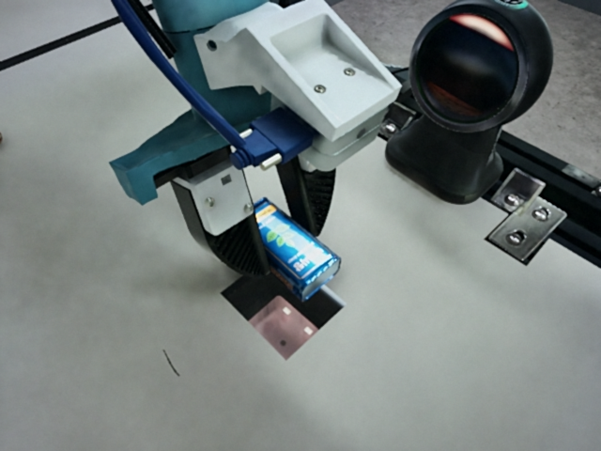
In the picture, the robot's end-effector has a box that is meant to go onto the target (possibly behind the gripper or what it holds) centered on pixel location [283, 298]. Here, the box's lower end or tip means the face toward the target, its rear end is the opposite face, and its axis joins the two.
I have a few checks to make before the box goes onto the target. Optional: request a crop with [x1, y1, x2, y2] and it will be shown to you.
[160, 120, 430, 390]
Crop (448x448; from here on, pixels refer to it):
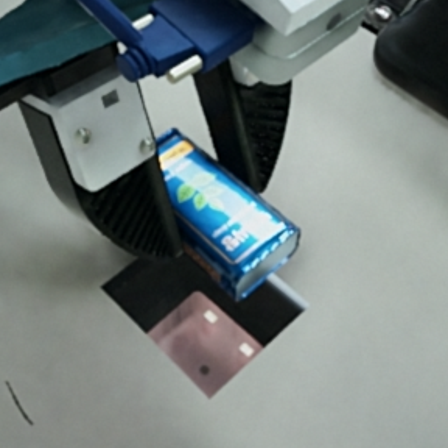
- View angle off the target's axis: 29 degrees
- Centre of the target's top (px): (204, 296)
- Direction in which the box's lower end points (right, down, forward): [-0.03, 0.62, 0.78]

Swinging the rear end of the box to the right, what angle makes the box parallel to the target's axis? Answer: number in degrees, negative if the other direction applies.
0

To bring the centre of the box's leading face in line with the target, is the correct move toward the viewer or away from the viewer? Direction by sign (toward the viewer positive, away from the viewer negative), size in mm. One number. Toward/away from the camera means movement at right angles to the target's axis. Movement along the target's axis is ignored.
30.3

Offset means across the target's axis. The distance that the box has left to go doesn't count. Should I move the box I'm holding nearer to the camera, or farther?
I should move it nearer.
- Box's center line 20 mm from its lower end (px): (204, 196)
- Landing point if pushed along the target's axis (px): (204, 238)
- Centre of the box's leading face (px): (204, 222)
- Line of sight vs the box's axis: 35 degrees
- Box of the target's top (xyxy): [97, 209, 311, 400]

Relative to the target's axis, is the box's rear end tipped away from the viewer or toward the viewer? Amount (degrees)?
0 degrees
